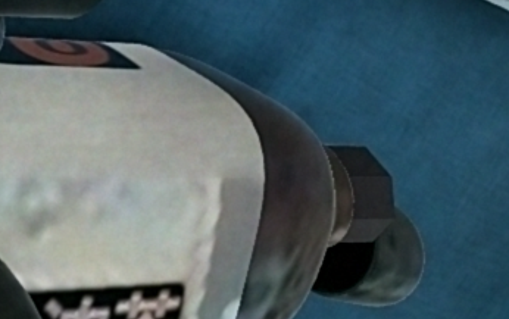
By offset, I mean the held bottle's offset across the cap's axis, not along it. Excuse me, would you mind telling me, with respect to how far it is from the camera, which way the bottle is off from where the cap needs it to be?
Too near the camera

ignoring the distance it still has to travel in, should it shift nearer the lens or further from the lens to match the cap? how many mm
further from the lens, 8.5 mm

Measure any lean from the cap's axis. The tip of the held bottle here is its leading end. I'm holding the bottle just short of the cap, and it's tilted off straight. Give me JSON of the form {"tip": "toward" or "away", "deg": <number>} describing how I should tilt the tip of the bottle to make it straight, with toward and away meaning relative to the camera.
{"tip": "away", "deg": 6.2}

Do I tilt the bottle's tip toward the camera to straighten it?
No.

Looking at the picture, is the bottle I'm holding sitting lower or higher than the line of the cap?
higher

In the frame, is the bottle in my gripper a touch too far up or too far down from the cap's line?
up

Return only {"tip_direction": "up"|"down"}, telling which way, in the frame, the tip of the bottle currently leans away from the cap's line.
{"tip_direction": "up"}
